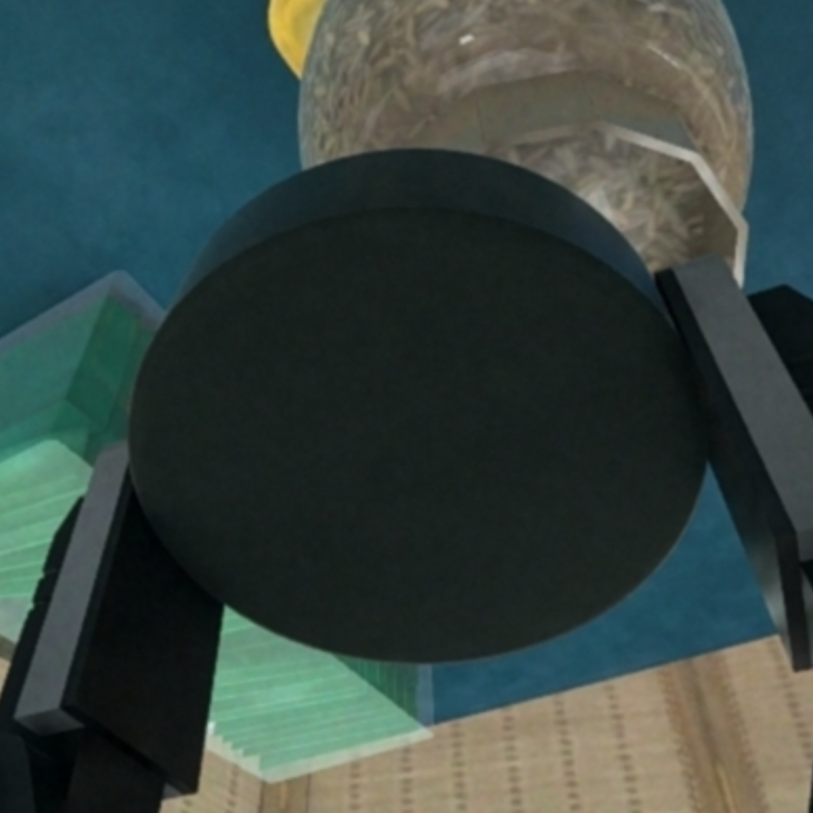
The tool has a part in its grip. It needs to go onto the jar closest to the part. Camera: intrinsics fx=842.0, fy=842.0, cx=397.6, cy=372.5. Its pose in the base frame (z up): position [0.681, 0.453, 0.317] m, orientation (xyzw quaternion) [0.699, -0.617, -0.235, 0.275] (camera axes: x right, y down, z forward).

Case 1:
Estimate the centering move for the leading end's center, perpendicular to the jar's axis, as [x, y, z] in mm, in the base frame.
[-0.4, -21.6, 0.0]
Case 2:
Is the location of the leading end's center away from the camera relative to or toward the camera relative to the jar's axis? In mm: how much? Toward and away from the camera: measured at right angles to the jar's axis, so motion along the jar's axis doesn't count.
Toward, 6.9 mm
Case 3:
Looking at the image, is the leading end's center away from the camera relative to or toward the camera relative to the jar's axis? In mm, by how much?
Toward, 6.9 mm
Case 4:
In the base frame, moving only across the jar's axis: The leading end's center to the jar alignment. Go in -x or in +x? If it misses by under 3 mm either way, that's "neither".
neither
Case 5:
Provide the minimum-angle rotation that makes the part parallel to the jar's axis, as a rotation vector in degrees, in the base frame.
[4, -8, 0]
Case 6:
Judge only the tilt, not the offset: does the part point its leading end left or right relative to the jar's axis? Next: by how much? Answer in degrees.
Right, 1°
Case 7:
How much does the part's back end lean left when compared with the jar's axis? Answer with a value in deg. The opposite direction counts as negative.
1
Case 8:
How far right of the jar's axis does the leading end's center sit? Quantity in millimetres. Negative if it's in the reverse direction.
-20.4
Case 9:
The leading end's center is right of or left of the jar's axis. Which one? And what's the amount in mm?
Left, 20.4 mm
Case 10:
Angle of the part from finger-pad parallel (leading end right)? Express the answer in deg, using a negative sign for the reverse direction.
0
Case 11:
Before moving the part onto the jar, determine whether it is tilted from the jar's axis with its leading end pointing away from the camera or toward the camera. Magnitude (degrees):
Away, 9°
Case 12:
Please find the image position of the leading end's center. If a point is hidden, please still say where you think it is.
(416, 384)
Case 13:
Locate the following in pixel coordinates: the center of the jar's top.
(554, 299)
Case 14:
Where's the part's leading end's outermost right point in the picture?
(668, 351)
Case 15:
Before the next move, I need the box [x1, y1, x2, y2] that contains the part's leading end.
[171, 144, 668, 557]
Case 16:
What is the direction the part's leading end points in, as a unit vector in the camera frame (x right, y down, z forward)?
[0.03, -0.56, 0.83]
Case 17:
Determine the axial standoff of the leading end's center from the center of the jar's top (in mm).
21.8 mm
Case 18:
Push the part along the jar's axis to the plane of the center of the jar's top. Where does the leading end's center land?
(412, 283)
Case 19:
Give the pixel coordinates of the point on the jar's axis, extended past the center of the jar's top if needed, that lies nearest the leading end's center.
(579, 400)
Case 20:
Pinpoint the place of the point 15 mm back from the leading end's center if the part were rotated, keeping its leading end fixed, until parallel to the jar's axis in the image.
(420, 473)
